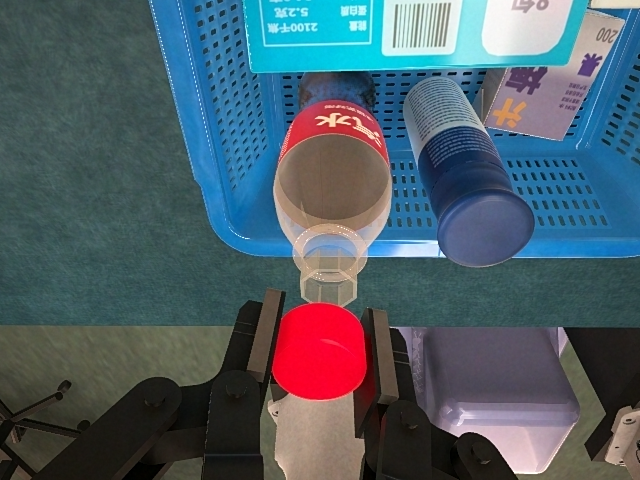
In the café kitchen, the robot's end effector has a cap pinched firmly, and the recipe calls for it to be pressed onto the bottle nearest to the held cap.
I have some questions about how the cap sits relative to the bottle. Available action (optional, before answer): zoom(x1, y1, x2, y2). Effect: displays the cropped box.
zoom(200, 210, 430, 440)
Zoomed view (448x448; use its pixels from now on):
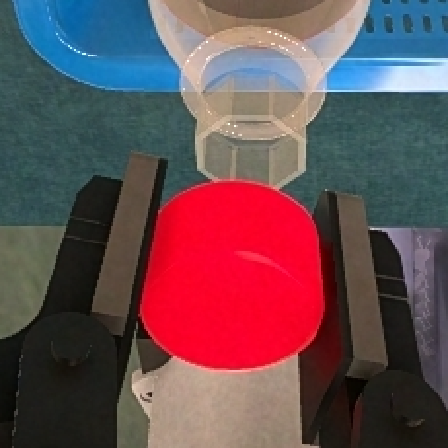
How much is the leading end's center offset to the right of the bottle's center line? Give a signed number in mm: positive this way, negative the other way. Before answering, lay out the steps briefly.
Leading end at [233, 240], bottle at [250, 155]
Gap along the axis ≈ 27.3 mm
Pushed straight on, it lands at [239, 130]
Its miss has a component of 12.0 px to the left
Scale that way ≈ 4.96 px/mm
Offset = 12.0 / 4.96 = 2.4 mm
Answer: -2.4
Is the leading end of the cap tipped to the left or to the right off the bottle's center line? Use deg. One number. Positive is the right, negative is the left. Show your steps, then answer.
Leading end at [233, 240]
10 mm back along its center line: [232, 284]
If it were straight, that would be at [231, 288]
The difference has a component of 1.4 px to the right
At about 6.1 px/mm, that's 1.4 / 6.1 = 0.2 mm
Its rear end leans asin(0.2 / 10) = 1° that way, so its leading end points to the left
Answer: -1
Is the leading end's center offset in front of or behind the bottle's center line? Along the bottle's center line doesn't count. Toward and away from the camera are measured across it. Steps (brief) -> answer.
Leading end at [233, 240], bottle at [250, 155]
Gap along the axis ≈ 27.3 mm
Pushed straight on, it lands at [239, 130]
Its miss has a component of 24.0 px toward the viewer
Scale that way ≈ 3.54 px/mm
Offset = 24.0 / 3.54 = 6.8 mm
Answer: In front
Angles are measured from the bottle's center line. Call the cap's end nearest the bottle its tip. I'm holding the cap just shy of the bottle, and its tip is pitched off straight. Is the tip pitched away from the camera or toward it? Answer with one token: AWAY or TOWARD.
AWAY
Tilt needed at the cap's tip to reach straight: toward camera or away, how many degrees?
Toward, 6°
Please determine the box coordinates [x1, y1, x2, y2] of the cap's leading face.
[149, 176, 317, 297]
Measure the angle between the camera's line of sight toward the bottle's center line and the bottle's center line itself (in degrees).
46
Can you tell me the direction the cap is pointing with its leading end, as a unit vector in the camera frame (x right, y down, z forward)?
[0.02, -0.54, 0.84]
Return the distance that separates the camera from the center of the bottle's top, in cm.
17.1 cm
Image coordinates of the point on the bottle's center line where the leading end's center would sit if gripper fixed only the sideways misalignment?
[246, 265]
